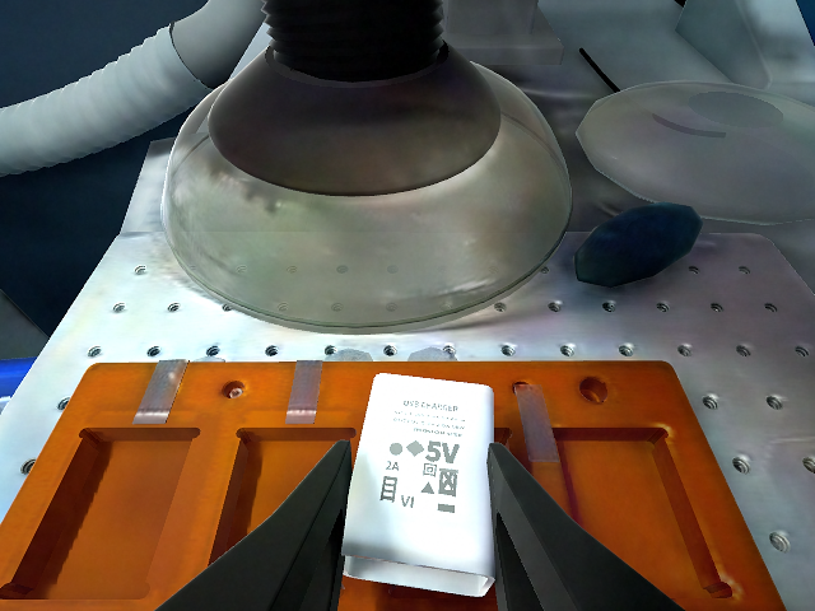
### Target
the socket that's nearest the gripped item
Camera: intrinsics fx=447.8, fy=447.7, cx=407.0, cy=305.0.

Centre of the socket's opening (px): (457, 502)
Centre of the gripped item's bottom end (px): (422, 491)
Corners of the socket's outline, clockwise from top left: (392, 426), (511, 426), (539, 599), (388, 599)
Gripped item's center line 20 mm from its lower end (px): (424, 462)
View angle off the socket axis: 18°
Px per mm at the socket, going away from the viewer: 3.5
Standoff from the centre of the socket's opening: 8 mm
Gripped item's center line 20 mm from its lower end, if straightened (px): (424, 463)
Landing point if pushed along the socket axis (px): (421, 501)
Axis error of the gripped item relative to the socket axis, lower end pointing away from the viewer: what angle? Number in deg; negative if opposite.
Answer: -1
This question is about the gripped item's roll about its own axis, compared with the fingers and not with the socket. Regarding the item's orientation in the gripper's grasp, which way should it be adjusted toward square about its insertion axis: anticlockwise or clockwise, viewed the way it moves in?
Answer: Anticlockwise
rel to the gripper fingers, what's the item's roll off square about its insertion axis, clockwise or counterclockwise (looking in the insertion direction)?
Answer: clockwise
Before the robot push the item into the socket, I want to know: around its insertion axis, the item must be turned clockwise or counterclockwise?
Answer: Counterclockwise
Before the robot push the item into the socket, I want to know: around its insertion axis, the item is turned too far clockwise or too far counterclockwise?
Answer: Too far clockwise
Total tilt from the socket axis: 1°
